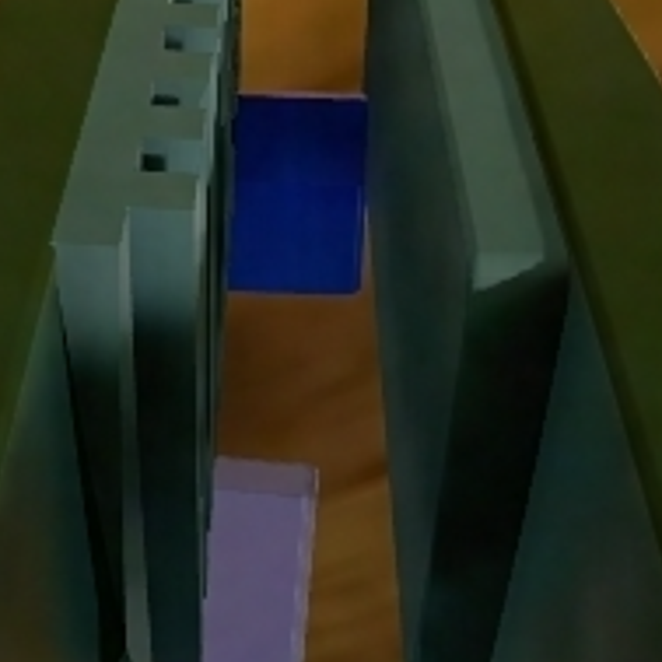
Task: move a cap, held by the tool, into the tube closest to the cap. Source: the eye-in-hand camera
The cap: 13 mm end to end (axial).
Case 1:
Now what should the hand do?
Swing the cap's rear end 11.4 deg to the near side, pivoting on its leading end. Turn it 5.7 deg clockwise, as seen from its rear end. Shift the cap 2.3 mm left and 2.8 mm to the far side. Then guide it straight in.
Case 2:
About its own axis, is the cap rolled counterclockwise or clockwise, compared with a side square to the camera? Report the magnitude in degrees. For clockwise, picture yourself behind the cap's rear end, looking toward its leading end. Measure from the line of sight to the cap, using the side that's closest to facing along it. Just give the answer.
Counterclockwise, 2.3 deg
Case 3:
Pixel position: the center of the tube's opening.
(242, 475)
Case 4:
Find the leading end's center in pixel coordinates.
(287, 288)
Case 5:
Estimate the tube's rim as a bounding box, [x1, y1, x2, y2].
[172, 454, 311, 495]
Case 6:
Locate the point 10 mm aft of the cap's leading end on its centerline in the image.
(294, 136)
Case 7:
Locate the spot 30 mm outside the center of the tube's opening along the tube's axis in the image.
(264, 77)
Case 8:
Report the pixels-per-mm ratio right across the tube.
14.2
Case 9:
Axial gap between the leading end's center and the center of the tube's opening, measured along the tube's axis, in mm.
16.6 mm
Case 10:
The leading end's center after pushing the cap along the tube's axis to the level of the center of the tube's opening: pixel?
(274, 498)
